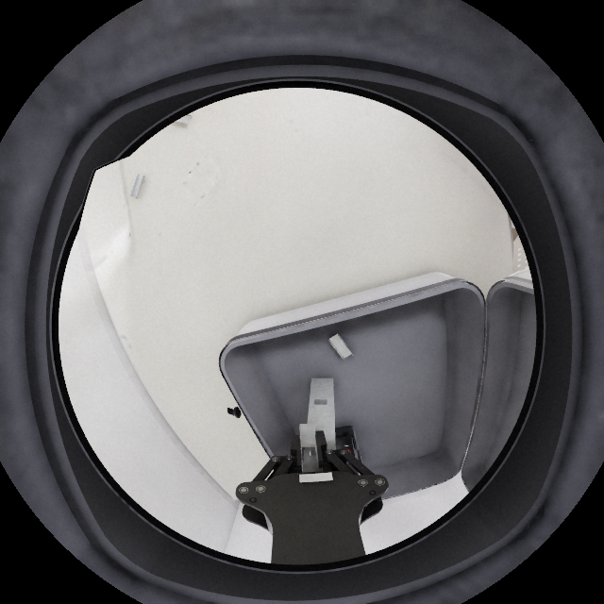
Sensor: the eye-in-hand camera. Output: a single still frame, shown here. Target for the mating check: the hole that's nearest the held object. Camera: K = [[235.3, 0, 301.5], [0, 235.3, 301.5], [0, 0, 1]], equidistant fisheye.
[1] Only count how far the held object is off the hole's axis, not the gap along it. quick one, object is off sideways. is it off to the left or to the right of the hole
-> to the left

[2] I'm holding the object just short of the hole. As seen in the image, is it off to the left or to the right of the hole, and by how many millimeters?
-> To the left, 8.6 mm

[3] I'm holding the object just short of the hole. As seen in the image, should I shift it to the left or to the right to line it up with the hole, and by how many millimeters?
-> To the right, 8.6 mm
